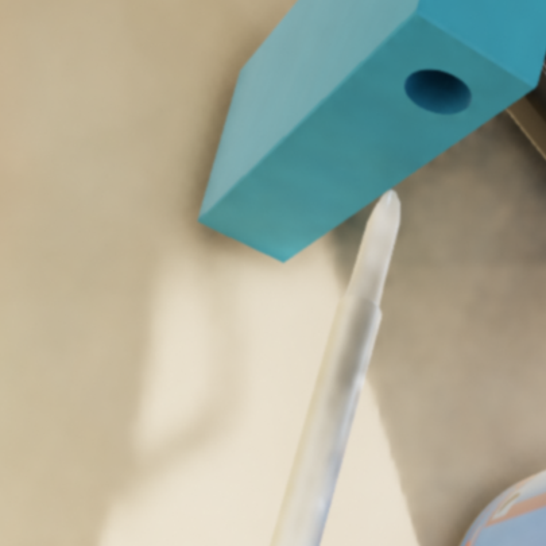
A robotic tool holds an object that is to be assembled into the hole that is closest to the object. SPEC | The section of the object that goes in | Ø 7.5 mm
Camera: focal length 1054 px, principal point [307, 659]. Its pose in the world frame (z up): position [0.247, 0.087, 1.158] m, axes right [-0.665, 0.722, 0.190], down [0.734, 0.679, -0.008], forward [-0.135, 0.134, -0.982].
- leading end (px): [392, 191]
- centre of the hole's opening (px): [437, 92]
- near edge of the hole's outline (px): [443, 71]
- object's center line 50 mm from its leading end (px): [317, 464]
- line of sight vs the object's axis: 54.5°
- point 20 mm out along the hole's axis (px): [407, 202]
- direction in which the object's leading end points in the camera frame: [0.25, -0.95, 0.20]
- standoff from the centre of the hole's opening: 0.0207 m
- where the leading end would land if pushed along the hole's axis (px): [423, 76]
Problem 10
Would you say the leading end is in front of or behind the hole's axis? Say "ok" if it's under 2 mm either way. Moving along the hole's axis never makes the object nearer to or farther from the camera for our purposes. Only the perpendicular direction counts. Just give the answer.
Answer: in front
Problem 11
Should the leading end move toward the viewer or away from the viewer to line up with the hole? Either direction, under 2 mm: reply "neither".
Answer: away
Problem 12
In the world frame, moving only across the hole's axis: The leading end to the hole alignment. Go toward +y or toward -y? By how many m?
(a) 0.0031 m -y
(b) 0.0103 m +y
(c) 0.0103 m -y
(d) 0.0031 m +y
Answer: d
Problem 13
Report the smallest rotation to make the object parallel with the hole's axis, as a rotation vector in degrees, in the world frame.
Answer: [-4, 7, 1]
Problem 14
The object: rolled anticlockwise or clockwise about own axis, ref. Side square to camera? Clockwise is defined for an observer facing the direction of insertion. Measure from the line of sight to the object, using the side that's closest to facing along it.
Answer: clockwise
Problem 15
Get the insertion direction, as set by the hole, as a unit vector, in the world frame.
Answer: [-0.89, -0.46, 0.00]
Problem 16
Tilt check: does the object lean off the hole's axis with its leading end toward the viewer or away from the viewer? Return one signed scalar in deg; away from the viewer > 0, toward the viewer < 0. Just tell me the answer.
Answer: 7.9
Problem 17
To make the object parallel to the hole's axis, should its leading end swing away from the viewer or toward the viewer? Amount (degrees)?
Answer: toward, 7.9°
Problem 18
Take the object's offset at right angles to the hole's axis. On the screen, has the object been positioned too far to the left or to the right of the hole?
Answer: It has been positioned too far to the left.
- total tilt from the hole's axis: 7.9°
